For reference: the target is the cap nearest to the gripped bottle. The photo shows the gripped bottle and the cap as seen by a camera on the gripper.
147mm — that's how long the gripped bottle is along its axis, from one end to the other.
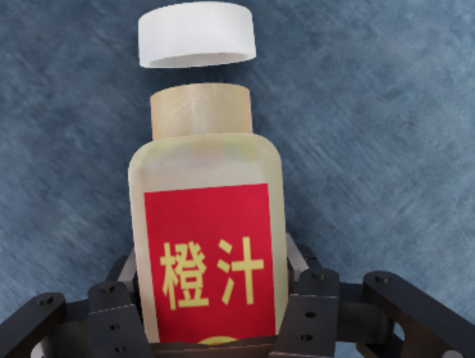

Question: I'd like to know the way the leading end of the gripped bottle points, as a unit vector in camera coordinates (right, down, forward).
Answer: [-0.07, -0.99, -0.12]
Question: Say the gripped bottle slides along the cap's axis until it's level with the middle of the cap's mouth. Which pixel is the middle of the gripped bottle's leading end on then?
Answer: [197, 62]
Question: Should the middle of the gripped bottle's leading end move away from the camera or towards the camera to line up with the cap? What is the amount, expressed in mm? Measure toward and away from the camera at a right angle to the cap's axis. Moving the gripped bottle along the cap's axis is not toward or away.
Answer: Unclear from this view: somewhere between 17.0 mm towards and 1.0 mm towards. A closer look or another angle would help.
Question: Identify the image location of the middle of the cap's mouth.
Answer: [197, 60]
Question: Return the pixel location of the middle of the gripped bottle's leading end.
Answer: [199, 95]
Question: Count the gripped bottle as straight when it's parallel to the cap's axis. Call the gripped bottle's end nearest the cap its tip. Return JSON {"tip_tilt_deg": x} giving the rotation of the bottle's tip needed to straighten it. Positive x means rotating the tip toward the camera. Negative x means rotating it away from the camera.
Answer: {"tip_tilt_deg": 11}
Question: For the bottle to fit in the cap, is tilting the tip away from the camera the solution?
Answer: No
